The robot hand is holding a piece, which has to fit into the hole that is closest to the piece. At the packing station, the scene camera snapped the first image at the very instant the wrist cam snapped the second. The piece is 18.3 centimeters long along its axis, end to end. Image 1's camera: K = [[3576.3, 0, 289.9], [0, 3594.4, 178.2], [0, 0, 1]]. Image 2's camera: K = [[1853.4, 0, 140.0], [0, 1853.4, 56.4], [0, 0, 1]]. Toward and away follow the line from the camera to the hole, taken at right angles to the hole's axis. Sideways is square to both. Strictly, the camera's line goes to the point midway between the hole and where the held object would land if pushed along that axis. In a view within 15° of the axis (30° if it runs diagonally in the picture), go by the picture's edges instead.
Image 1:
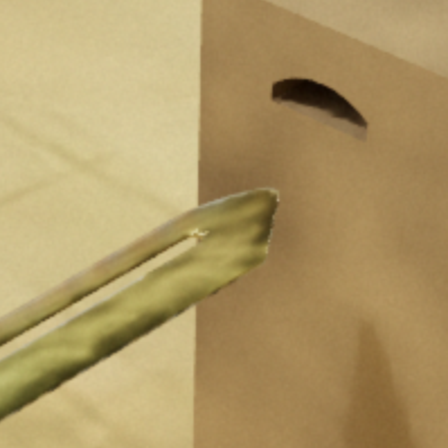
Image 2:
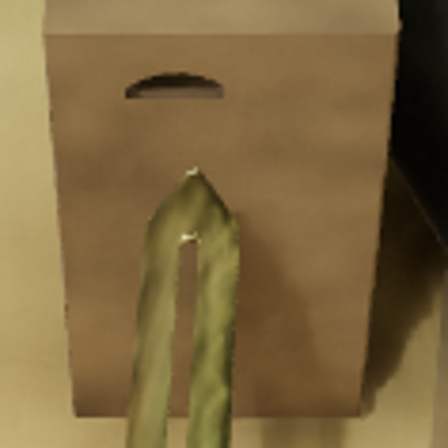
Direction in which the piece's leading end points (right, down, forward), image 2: [0.08, -0.74, 0.67]
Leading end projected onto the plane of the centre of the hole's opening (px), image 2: (194, 114)
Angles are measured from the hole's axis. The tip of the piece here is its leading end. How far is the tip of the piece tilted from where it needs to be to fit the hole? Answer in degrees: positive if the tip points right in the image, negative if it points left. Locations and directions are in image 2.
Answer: +3°
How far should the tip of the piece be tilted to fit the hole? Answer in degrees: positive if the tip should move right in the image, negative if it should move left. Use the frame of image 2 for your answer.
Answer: -3°
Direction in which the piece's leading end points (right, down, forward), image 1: [0.68, -0.43, 0.60]
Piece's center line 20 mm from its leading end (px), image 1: (109, 297)
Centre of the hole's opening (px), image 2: (174, 86)
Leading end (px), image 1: (275, 192)
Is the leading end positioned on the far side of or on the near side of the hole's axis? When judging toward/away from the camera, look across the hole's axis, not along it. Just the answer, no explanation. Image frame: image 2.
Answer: Far side
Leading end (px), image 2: (194, 171)
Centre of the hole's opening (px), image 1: (319, 102)
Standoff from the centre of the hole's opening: 0.8 cm
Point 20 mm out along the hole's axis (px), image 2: (173, 228)
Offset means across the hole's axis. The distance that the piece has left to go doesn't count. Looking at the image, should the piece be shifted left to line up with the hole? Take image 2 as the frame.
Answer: Yes
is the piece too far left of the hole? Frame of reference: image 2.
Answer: no
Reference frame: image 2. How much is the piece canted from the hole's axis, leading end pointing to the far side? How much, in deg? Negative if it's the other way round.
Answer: -4
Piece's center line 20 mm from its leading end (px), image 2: (183, 330)
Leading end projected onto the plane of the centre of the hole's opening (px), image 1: (336, 154)
